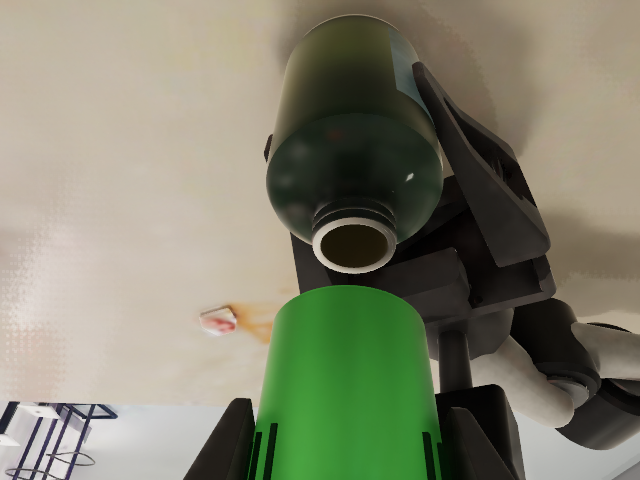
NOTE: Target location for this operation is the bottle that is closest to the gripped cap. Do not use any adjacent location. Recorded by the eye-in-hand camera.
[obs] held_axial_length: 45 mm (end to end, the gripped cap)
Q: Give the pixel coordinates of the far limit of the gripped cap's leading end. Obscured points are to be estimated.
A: (348,375)
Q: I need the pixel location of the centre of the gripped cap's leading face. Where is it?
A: (347,334)
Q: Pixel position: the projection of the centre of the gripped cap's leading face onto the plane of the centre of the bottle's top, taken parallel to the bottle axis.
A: (348,234)
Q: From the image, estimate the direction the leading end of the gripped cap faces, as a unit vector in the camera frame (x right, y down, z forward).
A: [0.06, -0.67, 0.74]
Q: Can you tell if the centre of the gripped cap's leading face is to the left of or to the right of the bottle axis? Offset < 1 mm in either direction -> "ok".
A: Left
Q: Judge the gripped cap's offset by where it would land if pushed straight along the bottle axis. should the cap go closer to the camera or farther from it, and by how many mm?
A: farther from the camera, 6 mm
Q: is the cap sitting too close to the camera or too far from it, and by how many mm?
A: too close to the camera, 6 mm
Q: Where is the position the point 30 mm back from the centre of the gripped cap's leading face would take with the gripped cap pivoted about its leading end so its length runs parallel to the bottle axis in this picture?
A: (347,470)
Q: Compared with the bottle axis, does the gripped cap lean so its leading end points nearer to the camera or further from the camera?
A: Further
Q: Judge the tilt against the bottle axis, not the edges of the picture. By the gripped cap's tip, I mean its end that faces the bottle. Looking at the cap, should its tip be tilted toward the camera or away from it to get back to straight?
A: toward
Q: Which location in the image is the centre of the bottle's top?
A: (354,249)
